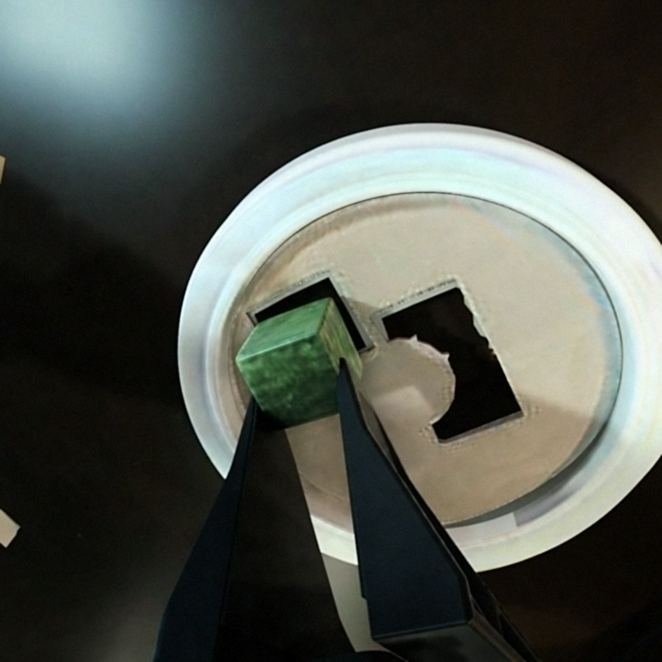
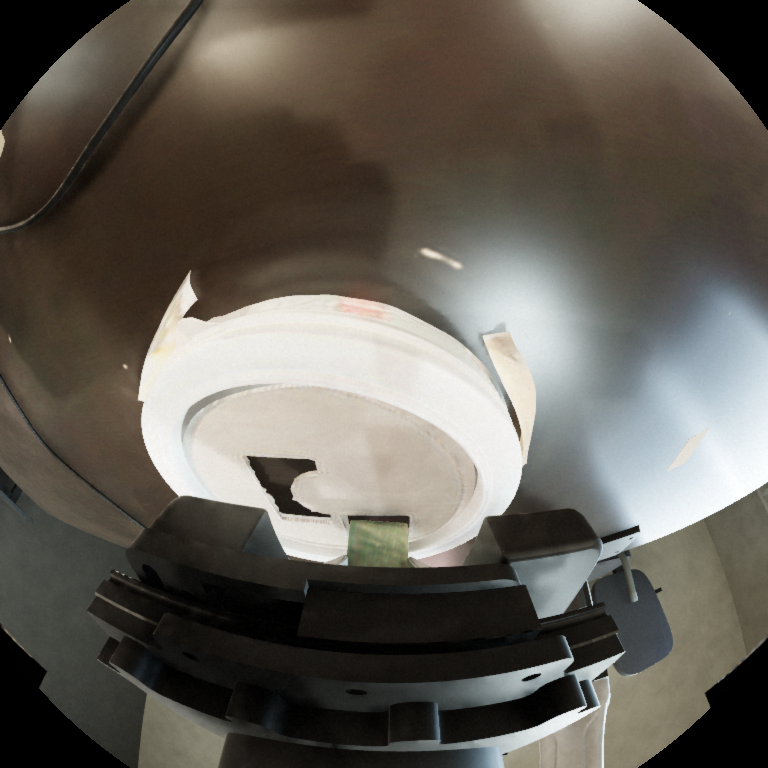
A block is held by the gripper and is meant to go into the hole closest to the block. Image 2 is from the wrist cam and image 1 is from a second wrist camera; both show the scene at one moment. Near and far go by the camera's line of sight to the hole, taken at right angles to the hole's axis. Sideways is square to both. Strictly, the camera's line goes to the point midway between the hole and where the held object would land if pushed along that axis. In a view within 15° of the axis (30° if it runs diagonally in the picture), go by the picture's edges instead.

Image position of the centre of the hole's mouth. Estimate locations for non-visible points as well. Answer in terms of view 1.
(309, 330)
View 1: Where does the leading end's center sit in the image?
(310, 343)
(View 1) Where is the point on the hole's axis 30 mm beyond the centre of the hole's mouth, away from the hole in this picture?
(292, 369)
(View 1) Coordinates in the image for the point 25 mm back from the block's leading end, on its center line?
(297, 377)
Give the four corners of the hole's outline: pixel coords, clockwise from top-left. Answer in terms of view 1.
(243, 313), (327, 267), (375, 347), (292, 386)
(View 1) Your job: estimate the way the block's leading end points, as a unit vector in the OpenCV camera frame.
[0.13, -0.41, 0.90]
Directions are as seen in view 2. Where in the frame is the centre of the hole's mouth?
(377, 529)
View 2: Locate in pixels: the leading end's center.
(377, 531)
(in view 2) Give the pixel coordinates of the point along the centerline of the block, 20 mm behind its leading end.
(376, 565)
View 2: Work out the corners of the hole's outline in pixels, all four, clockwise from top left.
(339, 514), (410, 515), (409, 540), (349, 539)
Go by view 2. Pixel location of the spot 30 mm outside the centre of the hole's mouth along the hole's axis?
(374, 578)
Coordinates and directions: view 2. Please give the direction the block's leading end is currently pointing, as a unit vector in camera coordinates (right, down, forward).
[0.03, -0.63, 0.78]
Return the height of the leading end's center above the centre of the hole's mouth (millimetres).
3 mm
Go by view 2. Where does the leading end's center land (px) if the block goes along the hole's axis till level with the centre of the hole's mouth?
(378, 526)
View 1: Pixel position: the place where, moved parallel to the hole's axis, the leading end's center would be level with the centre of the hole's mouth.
(312, 339)
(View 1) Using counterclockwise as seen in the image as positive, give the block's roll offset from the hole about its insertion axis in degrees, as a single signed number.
-7
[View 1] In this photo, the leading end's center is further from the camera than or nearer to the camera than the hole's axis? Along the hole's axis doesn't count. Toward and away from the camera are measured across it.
further
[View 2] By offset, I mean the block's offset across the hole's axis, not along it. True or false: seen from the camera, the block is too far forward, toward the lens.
True
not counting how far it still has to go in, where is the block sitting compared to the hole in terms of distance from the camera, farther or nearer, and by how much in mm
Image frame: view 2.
nearer, 4 mm
